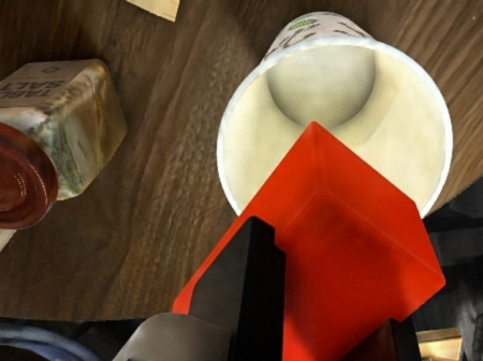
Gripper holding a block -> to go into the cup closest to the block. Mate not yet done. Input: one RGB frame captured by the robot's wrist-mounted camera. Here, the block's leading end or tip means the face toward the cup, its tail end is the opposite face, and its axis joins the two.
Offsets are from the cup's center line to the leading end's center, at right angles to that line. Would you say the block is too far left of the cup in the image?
Yes
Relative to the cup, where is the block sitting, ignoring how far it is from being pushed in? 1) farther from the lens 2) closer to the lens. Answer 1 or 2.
2
